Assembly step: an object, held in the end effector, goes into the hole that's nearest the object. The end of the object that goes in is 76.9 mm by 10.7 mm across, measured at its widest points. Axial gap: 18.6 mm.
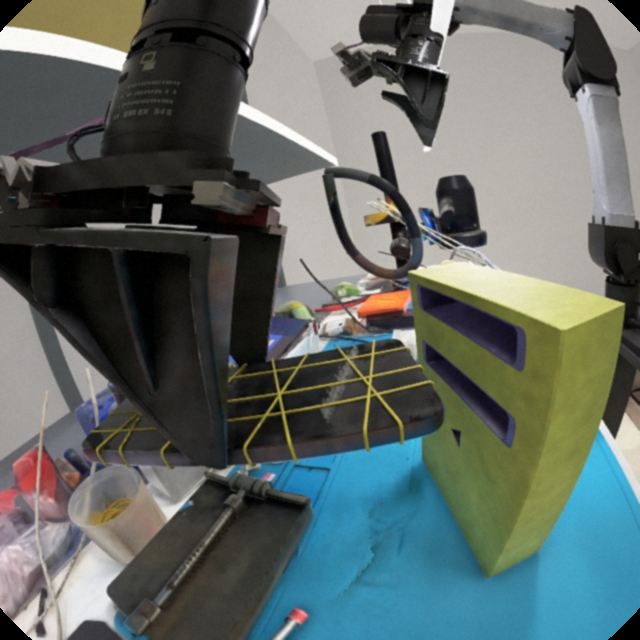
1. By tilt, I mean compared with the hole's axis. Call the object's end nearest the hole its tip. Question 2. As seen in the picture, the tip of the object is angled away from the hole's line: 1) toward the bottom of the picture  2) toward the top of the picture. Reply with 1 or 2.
1
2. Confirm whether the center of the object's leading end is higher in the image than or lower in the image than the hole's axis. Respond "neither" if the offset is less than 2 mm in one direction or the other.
Higher
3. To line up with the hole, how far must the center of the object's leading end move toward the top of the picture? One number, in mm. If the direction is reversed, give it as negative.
-10
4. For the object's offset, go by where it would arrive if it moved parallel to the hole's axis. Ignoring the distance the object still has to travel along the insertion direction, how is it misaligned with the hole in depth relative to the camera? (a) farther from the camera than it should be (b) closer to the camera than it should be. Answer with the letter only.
b
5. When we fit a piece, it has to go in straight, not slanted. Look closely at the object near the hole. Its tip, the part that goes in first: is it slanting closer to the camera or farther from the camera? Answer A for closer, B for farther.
A
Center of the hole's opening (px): (459, 383)
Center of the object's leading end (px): (422, 372)
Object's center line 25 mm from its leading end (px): (367, 384)
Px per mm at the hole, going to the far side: 0.9
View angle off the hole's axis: 65°
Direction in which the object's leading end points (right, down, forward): [0.98, -0.19, -0.06]
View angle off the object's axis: 76°
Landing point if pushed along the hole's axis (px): (458, 361)
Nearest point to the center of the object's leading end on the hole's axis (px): (423, 394)
